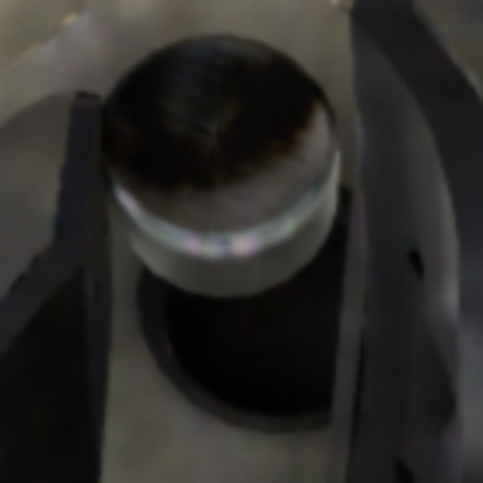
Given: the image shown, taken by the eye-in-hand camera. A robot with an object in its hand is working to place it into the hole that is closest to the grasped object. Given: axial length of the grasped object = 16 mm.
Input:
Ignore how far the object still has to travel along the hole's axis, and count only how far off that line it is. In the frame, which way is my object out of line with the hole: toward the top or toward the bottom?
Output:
top

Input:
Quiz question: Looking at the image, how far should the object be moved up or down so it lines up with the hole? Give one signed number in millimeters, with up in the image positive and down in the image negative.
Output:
-4.6 mm

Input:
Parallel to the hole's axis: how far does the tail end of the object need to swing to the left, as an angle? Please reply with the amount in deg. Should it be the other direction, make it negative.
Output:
1
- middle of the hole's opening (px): [280, 299]
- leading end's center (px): [226, 199]
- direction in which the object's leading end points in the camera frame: [-0.03, 0.28, 0.96]
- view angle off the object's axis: 14 degrees

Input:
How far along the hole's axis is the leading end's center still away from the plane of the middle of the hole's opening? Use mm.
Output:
Unclear from nearly end-on: about 10 to 26 mm. A side view would help.
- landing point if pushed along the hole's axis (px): [236, 238]
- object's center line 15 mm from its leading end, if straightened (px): [215, 154]
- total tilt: 3 degrees
